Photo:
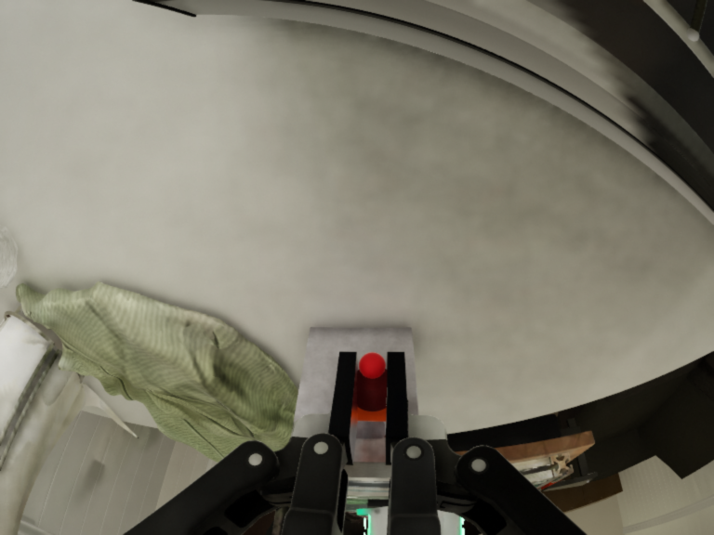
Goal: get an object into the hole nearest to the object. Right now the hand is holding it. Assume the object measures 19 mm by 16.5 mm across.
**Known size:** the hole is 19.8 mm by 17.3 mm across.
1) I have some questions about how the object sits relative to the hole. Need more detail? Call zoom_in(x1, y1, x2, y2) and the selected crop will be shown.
zoom_in(290, 330, 430, 470)
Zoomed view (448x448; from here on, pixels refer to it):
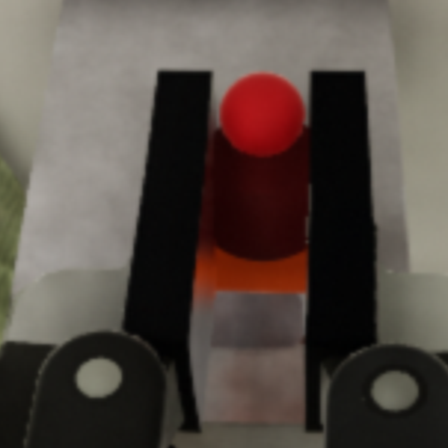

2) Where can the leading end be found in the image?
(264, 253)

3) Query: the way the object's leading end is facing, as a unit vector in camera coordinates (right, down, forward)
[0.04, 0.90, 0.43]

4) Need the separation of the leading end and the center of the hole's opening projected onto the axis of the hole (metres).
0.021 m

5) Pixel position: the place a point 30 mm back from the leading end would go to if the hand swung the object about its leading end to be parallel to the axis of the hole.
(262, 135)

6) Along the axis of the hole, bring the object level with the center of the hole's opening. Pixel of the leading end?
(265, 312)

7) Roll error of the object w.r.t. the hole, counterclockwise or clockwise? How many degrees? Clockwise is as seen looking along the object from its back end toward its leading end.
clockwise, 1°

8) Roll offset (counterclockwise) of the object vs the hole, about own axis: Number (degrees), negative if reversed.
-1

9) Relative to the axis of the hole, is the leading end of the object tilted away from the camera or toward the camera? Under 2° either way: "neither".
toward

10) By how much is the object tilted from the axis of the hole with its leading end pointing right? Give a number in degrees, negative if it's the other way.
0

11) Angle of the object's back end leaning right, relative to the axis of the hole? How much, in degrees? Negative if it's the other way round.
0

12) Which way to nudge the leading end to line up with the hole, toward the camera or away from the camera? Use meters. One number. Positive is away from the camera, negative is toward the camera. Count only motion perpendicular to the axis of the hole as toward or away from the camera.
0.003

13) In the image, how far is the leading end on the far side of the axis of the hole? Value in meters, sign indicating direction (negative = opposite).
-0.003
